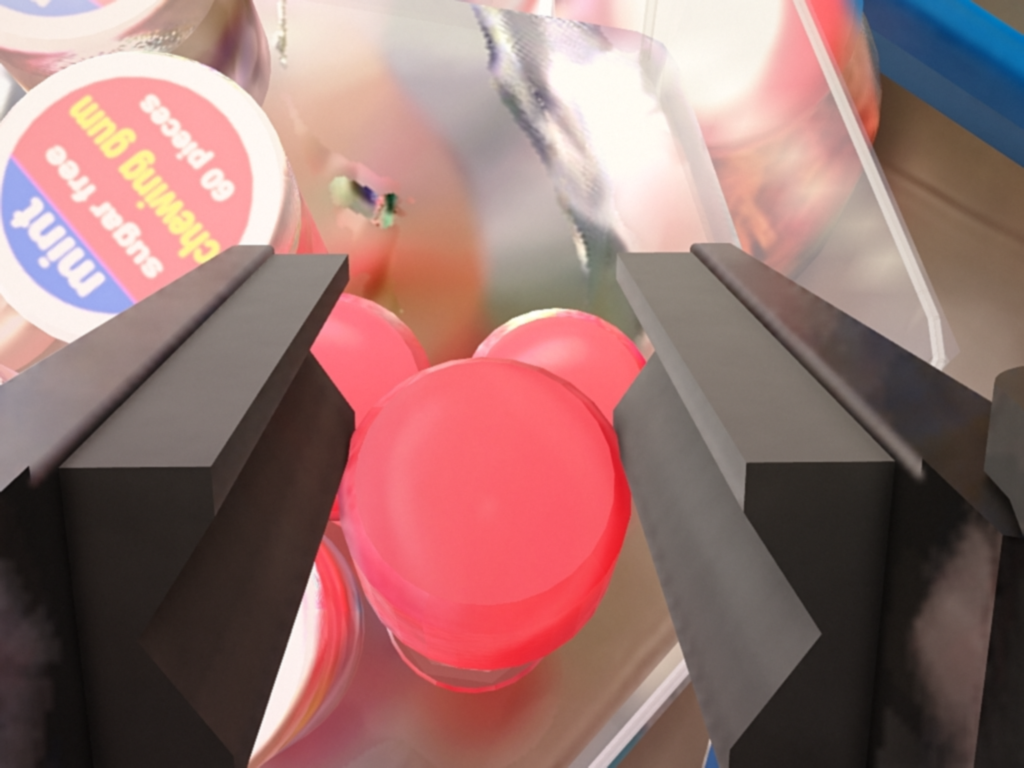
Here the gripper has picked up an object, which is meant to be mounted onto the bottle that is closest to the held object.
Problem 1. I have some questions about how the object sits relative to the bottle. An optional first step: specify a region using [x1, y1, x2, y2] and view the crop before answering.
[210, 298, 680, 768]
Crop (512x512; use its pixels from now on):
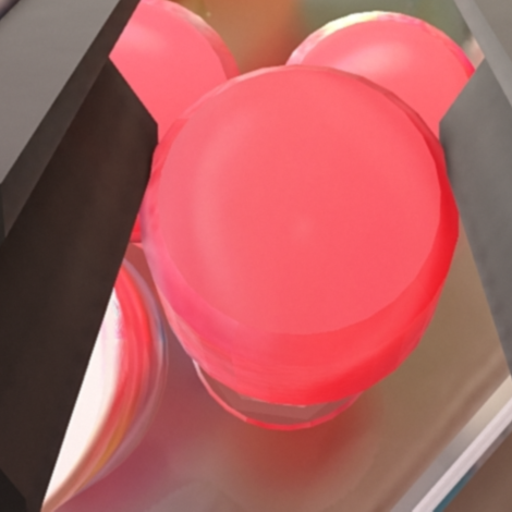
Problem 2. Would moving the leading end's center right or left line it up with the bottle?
Left
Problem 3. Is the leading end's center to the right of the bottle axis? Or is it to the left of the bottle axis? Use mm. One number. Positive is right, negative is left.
2.2
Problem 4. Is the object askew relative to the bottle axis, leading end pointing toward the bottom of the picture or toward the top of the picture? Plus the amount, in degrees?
Down, 14°
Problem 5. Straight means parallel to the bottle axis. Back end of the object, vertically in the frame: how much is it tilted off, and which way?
14°, up
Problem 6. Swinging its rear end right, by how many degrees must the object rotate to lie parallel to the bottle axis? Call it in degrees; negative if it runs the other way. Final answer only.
0
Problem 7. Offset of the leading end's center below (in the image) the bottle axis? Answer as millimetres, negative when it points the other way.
-5.7
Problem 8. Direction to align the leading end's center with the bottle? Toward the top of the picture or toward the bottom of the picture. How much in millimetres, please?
Down, 5.7 mm
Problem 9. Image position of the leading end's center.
(299, 263)
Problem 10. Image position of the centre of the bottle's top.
(283, 326)
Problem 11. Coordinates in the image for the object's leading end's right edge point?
(441, 263)
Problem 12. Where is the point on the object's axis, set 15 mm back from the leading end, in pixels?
(299, 212)
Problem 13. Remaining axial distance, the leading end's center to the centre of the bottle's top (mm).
Hard to tell when looking along the axis: about 21 to 38 mm. A side view would settle it.
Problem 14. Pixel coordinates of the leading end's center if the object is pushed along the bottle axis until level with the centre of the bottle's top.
(301, 280)
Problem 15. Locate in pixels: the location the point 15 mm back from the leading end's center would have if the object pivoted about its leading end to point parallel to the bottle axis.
(299, 252)
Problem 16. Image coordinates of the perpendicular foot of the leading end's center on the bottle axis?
(277, 320)
